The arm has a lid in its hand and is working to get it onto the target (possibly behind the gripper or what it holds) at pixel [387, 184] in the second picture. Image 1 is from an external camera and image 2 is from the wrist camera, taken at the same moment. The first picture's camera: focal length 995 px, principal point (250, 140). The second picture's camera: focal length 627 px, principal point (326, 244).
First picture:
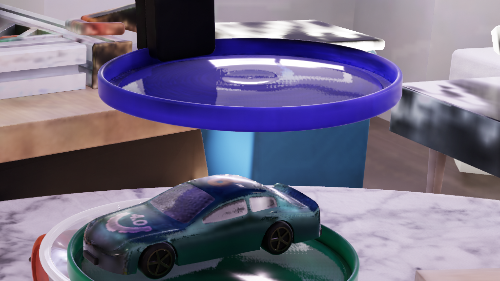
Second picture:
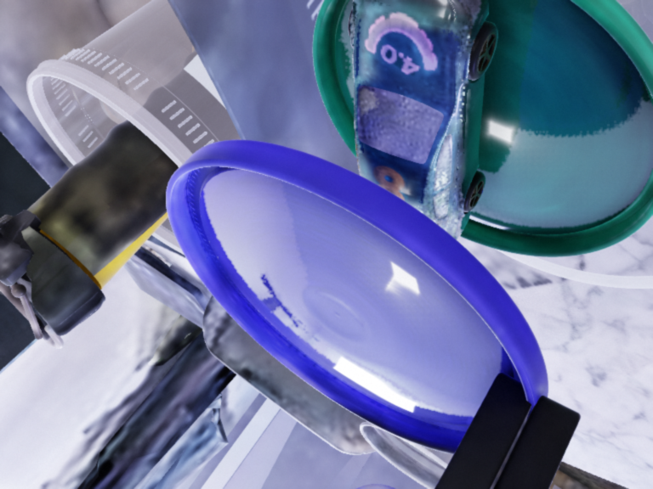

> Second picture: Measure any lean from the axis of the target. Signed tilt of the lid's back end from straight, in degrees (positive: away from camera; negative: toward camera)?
-4°
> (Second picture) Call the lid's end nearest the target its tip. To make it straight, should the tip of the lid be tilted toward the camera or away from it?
The tip should be tilted 4° toward the camera.
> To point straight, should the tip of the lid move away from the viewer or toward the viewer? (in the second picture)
toward
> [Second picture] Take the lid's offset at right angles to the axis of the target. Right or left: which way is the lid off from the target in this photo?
It's off to the right.
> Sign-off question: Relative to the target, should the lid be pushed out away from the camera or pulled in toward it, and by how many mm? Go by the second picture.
In toward the camera, 6.2 mm
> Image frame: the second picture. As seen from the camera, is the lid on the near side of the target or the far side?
far
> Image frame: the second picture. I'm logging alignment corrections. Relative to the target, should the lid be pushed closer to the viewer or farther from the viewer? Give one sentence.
It should be pushed closer to the viewer.
